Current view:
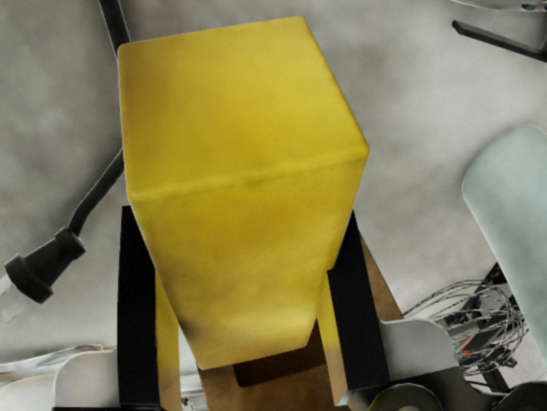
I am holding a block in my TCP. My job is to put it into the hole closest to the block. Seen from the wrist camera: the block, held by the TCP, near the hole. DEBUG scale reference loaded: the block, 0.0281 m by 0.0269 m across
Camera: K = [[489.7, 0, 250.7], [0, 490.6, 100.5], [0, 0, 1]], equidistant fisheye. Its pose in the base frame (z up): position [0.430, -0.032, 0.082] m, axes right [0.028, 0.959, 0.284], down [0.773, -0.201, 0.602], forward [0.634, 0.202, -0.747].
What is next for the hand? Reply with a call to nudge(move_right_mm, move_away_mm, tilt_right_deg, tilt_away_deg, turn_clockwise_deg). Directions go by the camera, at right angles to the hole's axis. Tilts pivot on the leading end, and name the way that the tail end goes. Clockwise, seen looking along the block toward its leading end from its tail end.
nudge(10.0, -0.2, -1, 7, -2)

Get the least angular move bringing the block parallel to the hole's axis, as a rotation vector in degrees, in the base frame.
[0, -7, -1]

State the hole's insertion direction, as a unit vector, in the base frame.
[1.00, 0.00, 0.00]

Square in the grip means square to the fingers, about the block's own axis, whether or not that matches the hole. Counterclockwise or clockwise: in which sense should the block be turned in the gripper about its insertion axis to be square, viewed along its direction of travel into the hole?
Clockwise

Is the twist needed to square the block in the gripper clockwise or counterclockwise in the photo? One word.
clockwise
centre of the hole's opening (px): (279, 324)
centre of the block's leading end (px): (242, 313)
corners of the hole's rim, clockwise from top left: (212, 293), (314, 267), (352, 355), (239, 388)
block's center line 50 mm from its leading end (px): (236, 220)
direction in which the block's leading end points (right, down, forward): [0.00, 0.69, 0.72]
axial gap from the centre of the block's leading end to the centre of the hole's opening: 8.0 mm
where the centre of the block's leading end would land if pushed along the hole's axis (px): (243, 325)
